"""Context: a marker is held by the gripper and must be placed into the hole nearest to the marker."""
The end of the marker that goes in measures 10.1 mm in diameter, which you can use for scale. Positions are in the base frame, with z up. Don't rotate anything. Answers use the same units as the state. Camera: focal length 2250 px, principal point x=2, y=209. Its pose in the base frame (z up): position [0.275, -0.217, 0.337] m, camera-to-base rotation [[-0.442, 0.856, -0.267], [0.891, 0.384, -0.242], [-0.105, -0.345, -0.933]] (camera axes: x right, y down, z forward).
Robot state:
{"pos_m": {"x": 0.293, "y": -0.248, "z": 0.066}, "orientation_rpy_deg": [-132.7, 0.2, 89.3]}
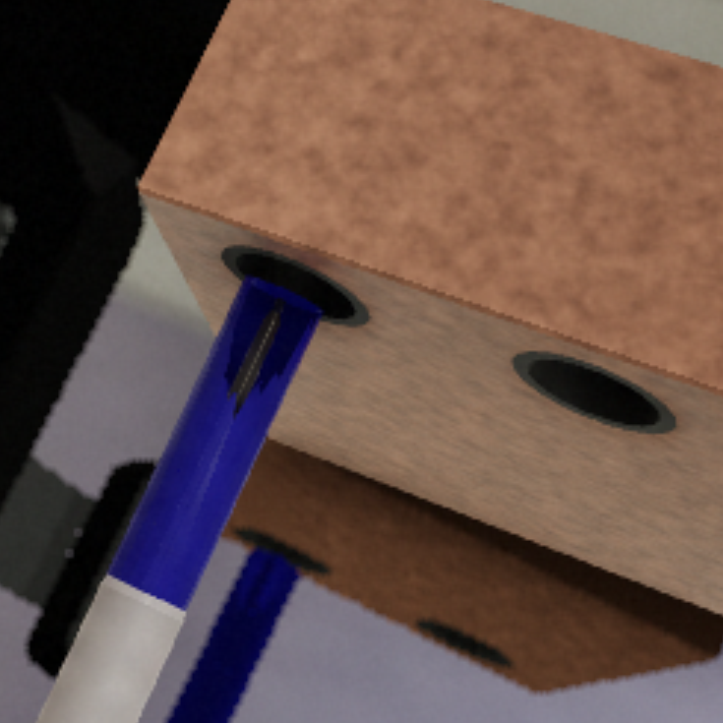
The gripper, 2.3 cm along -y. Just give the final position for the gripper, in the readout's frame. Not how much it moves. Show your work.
Now at {"x": 0.293, "y": -0.248, "z": 0.066}
Move by {"x": 0.000, "y": -0.023, "z": 0.000}
x: 0.293 + 0.000 = 0.293
y: -0.248 - 0.023 = -0.271
z: 0.066 + 0.000 = 0.066
Answer: {"x": 0.293, "y": -0.271, "z": 0.066}
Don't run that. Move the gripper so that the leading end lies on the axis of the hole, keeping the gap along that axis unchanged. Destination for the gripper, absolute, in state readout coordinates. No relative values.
{"x": 0.293, "y": -0.247, "z": 0.064}
